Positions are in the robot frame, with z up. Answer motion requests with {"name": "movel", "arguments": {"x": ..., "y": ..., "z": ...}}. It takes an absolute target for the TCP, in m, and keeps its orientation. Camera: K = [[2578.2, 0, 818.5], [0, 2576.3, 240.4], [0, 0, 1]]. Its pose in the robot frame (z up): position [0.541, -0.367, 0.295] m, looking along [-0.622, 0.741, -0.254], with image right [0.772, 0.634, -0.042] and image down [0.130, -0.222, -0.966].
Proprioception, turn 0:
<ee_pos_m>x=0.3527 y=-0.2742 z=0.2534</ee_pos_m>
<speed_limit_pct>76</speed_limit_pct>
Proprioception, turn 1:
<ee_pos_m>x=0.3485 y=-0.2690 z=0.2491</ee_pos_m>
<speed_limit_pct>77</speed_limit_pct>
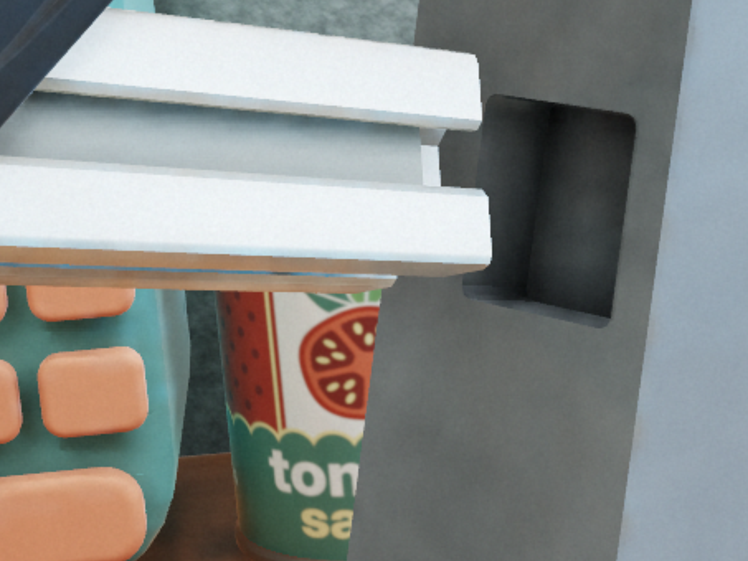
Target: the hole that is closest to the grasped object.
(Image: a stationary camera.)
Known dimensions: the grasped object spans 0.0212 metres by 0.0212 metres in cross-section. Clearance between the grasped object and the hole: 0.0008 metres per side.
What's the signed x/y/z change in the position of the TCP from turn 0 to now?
x=-0.0042 y=0.0052 z=-0.0043
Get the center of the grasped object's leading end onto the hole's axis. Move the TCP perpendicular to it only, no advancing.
{"name": "movel", "arguments": {"x": 0.3437, "y": -0.2697, "z": 0.2466}}
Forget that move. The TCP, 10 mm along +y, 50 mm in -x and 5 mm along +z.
{"name": "movel", "arguments": {"x": 0.2985, "y": -0.2590, "z": 0.2541}}
